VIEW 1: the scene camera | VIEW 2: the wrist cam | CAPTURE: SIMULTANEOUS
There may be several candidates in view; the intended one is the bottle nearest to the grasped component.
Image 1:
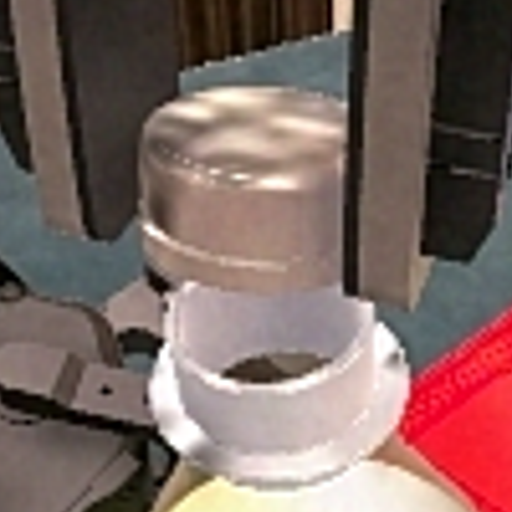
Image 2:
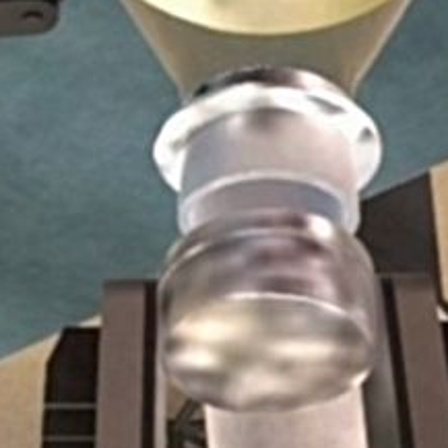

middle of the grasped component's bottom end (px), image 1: (263, 230)
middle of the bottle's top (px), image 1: (268, 313)
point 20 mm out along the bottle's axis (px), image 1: (253, 173)
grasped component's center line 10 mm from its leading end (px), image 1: (265, 147)
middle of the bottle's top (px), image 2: (268, 223)
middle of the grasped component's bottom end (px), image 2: (265, 282)
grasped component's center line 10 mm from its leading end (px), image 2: (269, 344)
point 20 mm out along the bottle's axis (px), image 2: (270, 359)
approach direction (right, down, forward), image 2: [0.00, -0.92, 0.40]
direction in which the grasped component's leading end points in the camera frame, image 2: [-0.03, -0.81, 0.59]
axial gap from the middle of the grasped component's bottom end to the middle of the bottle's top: 10 mm
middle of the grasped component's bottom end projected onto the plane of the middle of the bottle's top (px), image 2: (264, 214)
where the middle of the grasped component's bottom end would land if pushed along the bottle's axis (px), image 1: (270, 298)
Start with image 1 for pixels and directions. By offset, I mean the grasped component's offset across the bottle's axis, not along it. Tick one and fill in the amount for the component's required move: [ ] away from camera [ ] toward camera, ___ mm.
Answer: Toward camera, 3 mm
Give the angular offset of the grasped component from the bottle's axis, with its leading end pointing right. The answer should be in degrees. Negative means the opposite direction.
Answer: -6
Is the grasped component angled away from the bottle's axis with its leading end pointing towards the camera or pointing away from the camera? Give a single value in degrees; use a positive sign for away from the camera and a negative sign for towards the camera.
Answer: -11
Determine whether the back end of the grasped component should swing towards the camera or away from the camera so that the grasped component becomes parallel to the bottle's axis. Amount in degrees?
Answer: 11° towards
